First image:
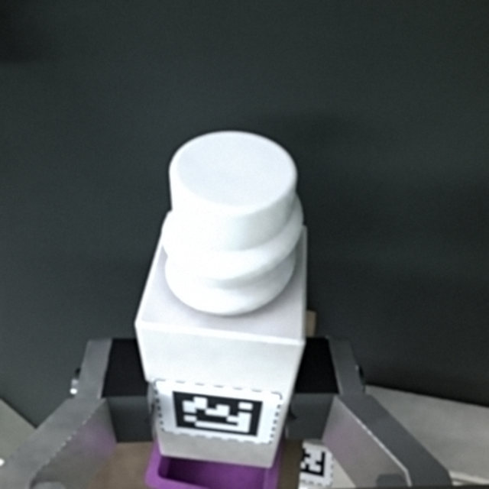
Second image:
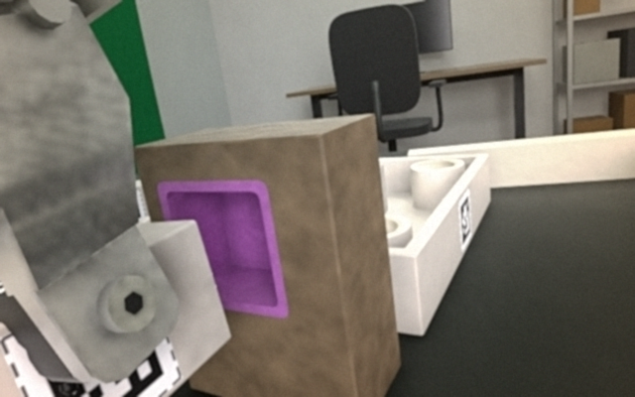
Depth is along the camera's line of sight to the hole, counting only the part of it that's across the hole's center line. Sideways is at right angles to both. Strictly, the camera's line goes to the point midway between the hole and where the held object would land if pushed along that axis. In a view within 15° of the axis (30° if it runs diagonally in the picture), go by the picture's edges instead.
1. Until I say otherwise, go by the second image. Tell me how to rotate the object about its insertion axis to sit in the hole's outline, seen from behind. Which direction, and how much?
Clockwise, 5 degrees

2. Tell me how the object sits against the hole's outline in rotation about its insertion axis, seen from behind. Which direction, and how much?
Counterclockwise, 5 degrees

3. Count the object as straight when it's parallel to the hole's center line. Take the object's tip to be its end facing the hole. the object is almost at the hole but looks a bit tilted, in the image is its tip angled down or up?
its tip is angled up.
